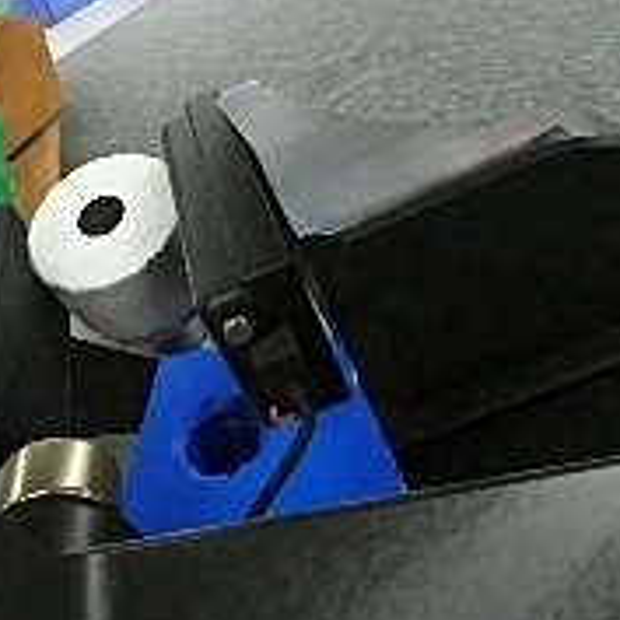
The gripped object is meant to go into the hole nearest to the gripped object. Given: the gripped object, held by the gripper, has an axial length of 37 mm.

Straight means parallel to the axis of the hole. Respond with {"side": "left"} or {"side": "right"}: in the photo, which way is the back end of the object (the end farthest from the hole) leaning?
{"side": "left"}
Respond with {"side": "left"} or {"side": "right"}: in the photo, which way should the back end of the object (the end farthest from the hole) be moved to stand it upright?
{"side": "right"}
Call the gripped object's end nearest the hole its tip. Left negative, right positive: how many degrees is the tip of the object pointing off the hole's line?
7°
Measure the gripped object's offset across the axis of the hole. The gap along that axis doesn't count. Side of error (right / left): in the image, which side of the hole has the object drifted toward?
Right
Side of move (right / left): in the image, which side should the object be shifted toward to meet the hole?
Left
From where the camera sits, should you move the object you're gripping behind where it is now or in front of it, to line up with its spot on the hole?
Behind
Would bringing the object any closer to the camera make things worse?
Yes
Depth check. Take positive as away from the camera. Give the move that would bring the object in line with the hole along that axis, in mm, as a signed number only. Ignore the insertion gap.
+2
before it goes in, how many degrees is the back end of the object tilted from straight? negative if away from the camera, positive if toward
+16°
